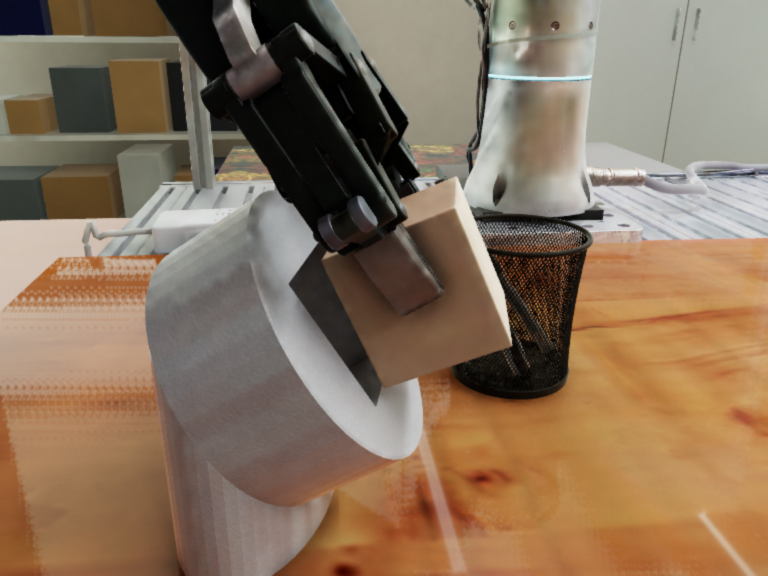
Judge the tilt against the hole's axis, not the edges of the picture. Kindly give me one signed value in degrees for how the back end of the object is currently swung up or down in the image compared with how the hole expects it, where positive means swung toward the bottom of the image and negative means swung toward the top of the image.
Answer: +8°

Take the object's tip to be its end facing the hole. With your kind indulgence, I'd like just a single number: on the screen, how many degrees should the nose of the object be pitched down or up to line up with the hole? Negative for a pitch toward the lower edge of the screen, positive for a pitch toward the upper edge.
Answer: -8°

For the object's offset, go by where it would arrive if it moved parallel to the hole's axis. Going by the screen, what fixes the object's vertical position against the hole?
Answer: Bring it lower

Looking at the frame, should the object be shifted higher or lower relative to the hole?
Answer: Lower

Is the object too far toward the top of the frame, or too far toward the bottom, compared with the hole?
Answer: Too far toward the top

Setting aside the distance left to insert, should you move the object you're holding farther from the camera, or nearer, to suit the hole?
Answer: Nearer

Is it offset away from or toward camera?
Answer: Away

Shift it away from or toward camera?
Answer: Toward

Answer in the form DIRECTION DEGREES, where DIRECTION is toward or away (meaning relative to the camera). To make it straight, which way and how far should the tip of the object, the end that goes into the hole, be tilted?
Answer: away 3

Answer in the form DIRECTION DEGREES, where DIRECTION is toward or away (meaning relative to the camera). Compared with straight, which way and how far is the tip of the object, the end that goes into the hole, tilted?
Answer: toward 3
